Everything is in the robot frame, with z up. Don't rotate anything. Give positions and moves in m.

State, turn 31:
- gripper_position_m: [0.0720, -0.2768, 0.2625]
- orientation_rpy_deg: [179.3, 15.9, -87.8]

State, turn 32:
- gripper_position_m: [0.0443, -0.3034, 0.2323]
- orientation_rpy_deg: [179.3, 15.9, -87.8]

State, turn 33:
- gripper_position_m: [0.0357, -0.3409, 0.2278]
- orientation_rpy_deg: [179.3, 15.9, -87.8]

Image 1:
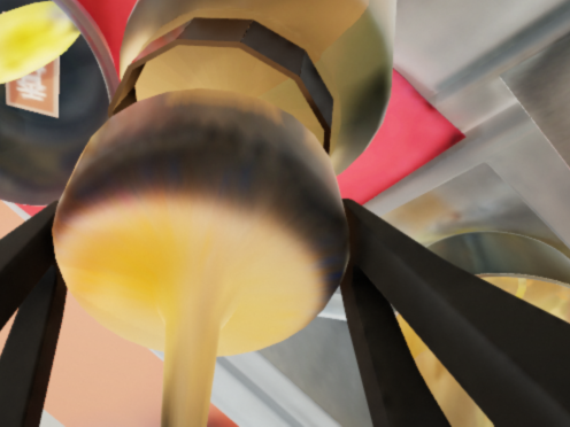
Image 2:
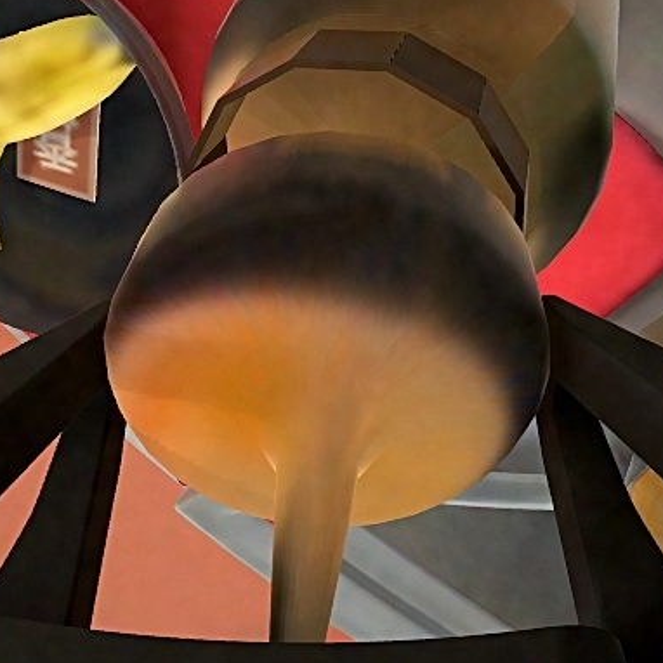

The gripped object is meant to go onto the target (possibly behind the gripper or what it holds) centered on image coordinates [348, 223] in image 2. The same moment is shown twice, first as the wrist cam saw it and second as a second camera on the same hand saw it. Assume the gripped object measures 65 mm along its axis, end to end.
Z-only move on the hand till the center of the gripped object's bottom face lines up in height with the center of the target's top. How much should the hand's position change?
[0.0000, 0.0000, -0.0101]
